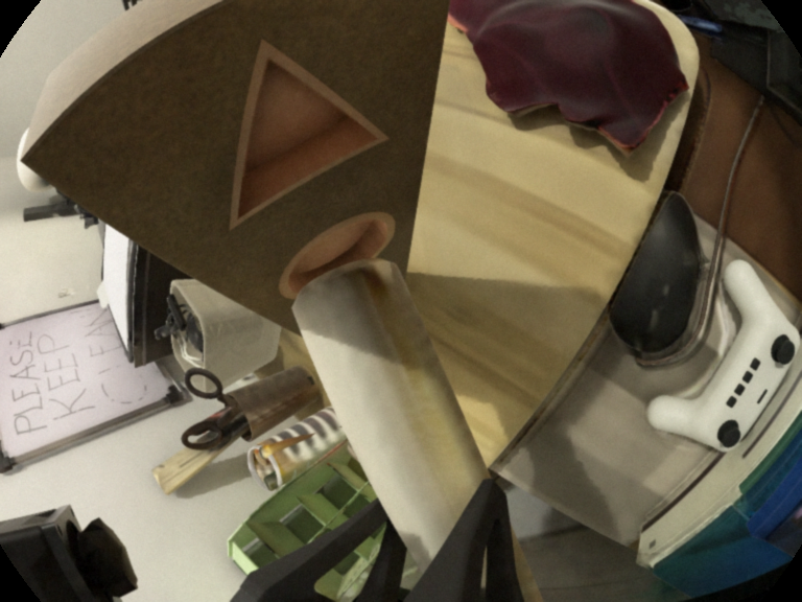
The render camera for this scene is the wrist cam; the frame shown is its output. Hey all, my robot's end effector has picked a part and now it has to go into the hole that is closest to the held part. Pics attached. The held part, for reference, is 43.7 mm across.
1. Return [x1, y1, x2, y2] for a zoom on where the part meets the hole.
[150, 130, 620, 600]
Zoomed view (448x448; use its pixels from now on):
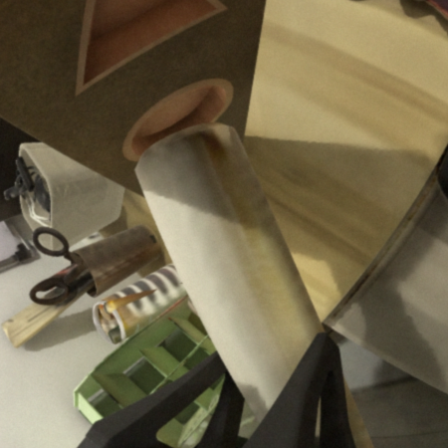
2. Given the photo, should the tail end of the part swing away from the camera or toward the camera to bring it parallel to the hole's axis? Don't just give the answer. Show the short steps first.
If it were straight, the part would be seen about 71° from end-on
It's seen about 76° from end-on
Its tail end leans 76 - 71 = 5° away from the camera, so its leading end points toward the camera
Answer: toward
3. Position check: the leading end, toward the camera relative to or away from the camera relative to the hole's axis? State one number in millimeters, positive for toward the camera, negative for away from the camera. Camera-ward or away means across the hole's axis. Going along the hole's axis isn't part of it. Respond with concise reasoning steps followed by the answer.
Leading end at [182, 142], hole at [180, 123]
Gap along the axis ≈ 9.9 mm
Pushed straight in, it lands at [170, 124]
Its miss has a component of 5.2 px toward the camera
Scale that way ≈ 0.91 px/mm
Offset = 5.2 / 0.91 = 5.7 mm
Answer: +5.7
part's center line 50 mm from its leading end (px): [231, 256]
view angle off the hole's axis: 68°
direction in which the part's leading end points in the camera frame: [-0.40, -0.91, 0.11]
